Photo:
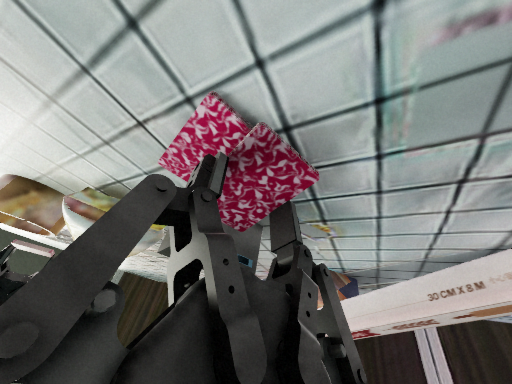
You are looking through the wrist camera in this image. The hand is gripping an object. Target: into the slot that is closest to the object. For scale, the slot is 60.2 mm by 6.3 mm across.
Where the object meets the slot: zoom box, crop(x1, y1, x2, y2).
crop(50, 70, 310, 330)
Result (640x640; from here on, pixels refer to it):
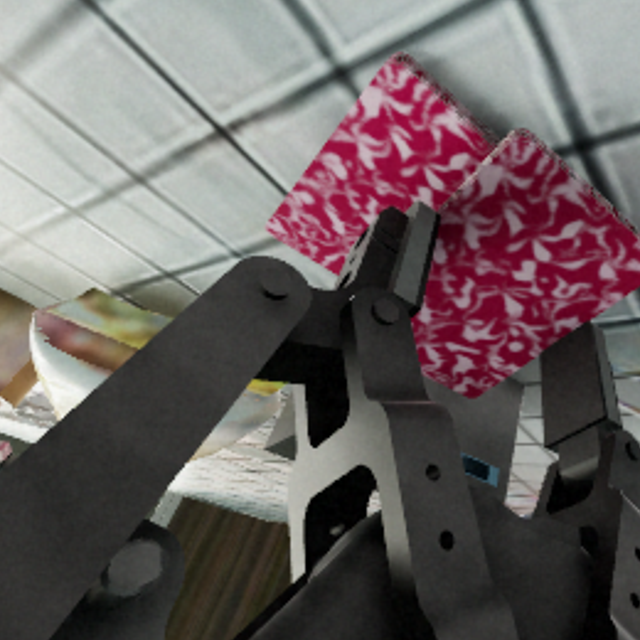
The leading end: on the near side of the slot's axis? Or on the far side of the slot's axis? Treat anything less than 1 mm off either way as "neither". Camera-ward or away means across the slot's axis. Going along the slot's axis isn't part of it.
near side
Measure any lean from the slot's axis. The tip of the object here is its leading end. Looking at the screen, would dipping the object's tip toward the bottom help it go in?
No
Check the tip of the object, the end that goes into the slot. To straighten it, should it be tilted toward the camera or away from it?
Away from it
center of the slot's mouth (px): (431, 448)
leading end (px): (408, 362)
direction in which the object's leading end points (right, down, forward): [-0.67, 0.54, 0.51]
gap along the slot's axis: 23 mm
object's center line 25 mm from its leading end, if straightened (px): (448, 341)
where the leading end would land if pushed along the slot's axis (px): (379, 378)
